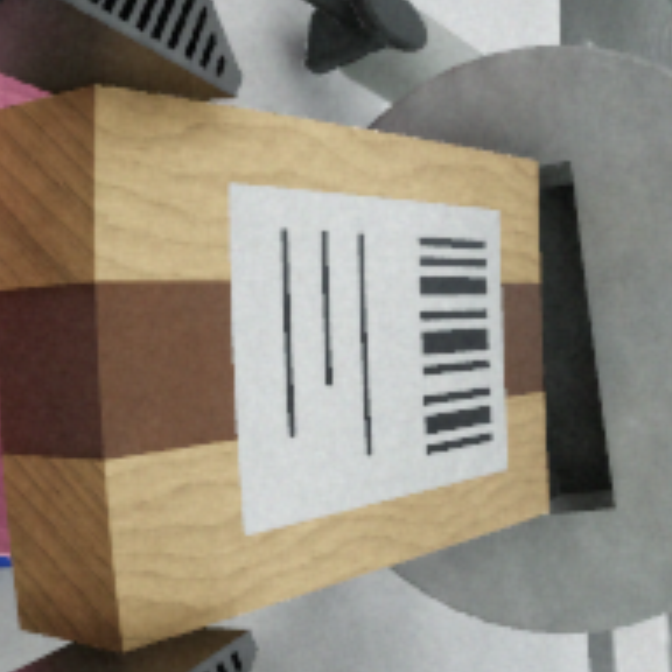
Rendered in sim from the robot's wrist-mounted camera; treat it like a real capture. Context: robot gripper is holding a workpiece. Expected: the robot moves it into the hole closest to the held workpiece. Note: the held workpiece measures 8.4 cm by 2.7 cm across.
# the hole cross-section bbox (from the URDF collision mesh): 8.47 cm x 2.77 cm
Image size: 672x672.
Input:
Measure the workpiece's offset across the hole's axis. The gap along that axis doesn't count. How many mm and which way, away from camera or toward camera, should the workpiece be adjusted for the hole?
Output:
10 mm toward the camera.
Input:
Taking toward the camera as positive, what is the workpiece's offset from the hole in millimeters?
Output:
-10 mm
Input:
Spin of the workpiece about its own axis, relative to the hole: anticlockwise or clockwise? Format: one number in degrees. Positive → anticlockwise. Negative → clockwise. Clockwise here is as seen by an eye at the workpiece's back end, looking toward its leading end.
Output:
-6
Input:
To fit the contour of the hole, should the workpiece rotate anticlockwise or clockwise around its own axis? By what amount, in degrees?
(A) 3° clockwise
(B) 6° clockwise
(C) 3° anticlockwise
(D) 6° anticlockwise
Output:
D
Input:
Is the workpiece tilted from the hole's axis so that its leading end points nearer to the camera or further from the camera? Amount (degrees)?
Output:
nearer, 9°
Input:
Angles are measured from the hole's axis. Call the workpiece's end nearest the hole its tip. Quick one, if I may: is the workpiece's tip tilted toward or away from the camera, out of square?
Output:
Toward
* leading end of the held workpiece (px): [494, 338]
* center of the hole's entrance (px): [538, 341]
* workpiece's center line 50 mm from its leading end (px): [369, 347]
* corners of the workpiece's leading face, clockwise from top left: [443, 170], [537, 160], [549, 512], [455, 507]
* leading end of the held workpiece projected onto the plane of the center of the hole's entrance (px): [501, 337]
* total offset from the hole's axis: 10 mm
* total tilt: 9°
